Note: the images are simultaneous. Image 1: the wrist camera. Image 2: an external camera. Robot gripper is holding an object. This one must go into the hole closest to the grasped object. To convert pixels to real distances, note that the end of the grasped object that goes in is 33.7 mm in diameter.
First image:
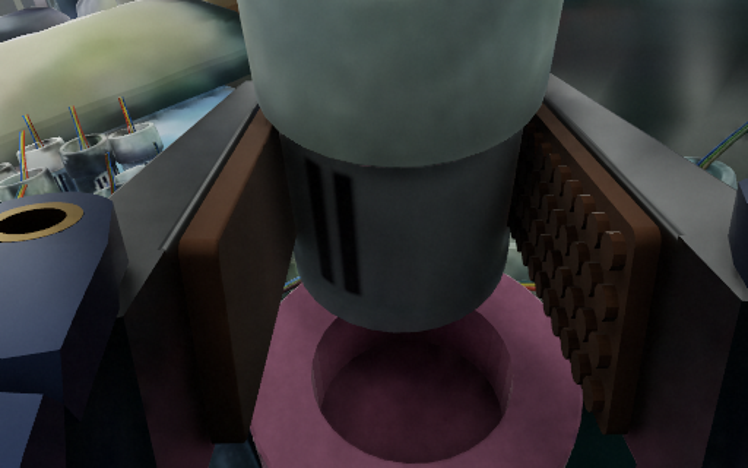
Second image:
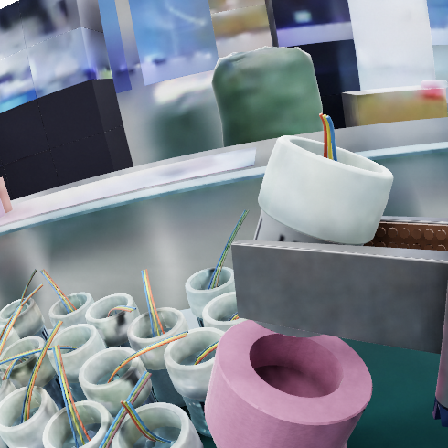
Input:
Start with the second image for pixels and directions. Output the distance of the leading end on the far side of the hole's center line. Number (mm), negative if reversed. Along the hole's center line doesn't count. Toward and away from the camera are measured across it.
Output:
1
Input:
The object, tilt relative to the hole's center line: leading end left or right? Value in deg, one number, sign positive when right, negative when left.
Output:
-2
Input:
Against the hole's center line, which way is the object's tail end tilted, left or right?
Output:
right
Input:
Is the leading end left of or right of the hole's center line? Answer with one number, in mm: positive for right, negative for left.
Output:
-10
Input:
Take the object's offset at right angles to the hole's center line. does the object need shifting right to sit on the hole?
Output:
yes
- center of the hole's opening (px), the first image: [411, 367]
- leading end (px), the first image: [400, 247]
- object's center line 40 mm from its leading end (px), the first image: [399, 19]
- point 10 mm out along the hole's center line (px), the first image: [412, 332]
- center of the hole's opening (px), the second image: [297, 362]
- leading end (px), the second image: [285, 306]
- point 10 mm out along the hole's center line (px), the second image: [305, 340]
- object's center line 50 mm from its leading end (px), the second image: [334, 161]
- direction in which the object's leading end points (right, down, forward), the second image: [-0.27, 0.87, 0.42]
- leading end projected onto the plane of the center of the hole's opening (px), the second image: [271, 352]
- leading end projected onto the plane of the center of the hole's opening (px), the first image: [400, 321]
